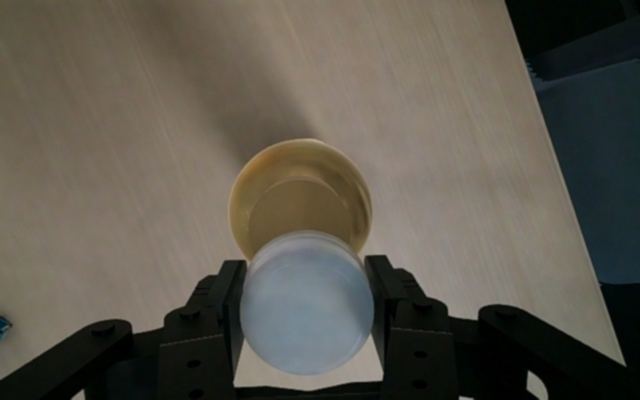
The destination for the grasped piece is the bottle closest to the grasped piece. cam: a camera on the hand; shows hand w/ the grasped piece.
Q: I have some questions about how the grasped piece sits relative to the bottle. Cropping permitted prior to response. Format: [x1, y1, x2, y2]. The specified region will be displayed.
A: [220, 50, 570, 400]
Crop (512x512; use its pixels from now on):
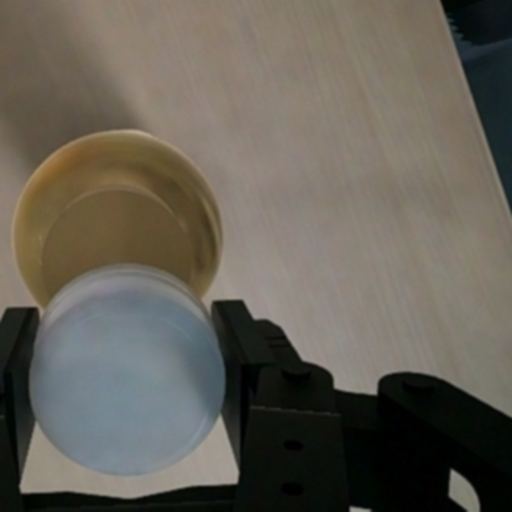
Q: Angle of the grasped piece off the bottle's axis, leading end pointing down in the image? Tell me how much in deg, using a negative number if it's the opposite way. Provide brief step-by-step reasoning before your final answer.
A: Leading end at (126, 350)
20 mm back along its center line: (127, 389)
If it were straight, that would be at (126, 381)
The difference has a component of 7.7 px down in the image
At about 4.88 px/mm, that's 7.7 / 4.88 = 1.6 mm
Its back end leans asin(1.6 / 20) = 5° that way, so its leading end points up in the image
So: -5
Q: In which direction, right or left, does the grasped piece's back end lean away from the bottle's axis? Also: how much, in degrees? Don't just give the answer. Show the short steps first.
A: Leading end at (126, 350)
20 mm back along its center line: (127, 389)
If it were straight, that would be at (126, 381)
The difference has a component of 1.6 px right
At about 5.06 px/mm, that's 1.6 / 5.06 = 0.3 mm
Its back end leans asin(0.3 / 20) = 1° that way, so its leading end points left
So: right, 1°
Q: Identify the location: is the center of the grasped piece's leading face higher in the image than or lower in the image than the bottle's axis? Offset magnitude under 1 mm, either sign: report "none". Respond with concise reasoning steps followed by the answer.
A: Leading end at (126, 350), bottle at (116, 265)
Gap along the axis ≈ 7.1 mm
Pushed straight on, it lands at (126, 341)
Its miss has a component of 76.4 px down in the image
Scale that way ≈ 4.16 px/mm
Offset = 76.4 / 4.16 = 18.4 mm
So: lower
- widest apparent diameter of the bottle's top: 151 px
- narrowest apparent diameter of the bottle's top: 148 px
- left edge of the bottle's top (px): (40, 265)
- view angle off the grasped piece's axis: 22°
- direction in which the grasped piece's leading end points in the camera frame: [-0.05, -0.19, 0.98]
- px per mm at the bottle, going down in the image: 4.2
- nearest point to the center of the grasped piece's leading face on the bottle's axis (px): (116, 270)
